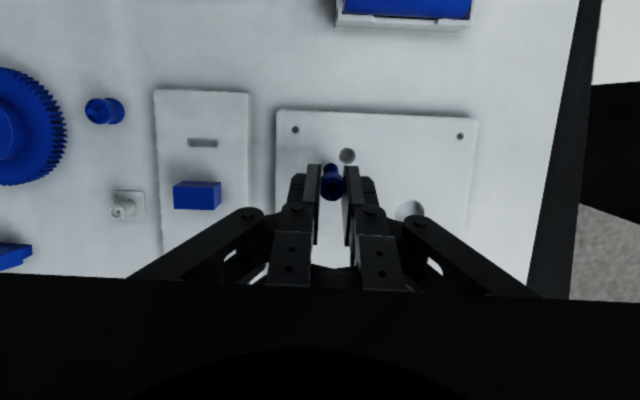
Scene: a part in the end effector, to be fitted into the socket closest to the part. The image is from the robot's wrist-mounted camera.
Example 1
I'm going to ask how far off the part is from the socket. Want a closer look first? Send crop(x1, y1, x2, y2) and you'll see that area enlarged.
crop(270, 110, 370, 210)
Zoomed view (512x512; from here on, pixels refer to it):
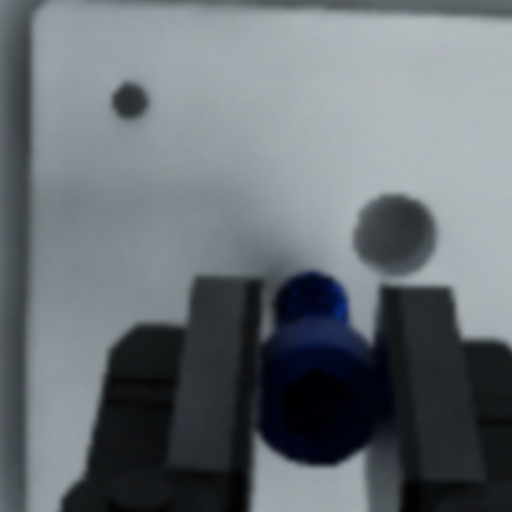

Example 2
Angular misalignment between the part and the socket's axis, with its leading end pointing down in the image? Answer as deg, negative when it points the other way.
-10

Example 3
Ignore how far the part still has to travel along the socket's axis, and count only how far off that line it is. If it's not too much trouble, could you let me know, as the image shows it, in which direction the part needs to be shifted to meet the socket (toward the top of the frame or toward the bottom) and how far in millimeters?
Toward the top of the frame, 7.2 mm

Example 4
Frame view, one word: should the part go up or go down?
up

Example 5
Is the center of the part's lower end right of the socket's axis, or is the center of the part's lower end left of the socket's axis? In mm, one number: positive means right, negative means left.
-9.2

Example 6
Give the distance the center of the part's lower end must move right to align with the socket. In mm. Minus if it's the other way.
9.2

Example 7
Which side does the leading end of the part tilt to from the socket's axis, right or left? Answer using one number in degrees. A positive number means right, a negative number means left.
1
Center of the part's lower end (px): (311, 306)
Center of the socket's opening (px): (395, 235)
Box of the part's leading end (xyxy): [273, 270, 348, 342]
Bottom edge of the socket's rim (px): (394, 276)
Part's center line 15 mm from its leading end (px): (314, 356)
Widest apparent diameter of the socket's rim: 83 px
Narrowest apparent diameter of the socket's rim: 80 px
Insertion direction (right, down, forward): [-0.02, -0.24, 0.97]
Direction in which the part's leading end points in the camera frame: [0.00, -0.41, 0.91]

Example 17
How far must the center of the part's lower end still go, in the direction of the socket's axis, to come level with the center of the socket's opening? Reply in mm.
Unclear from nearly end-on: about 0 to 18 mm. A look from the side would settle it.
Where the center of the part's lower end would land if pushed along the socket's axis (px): (309, 302)
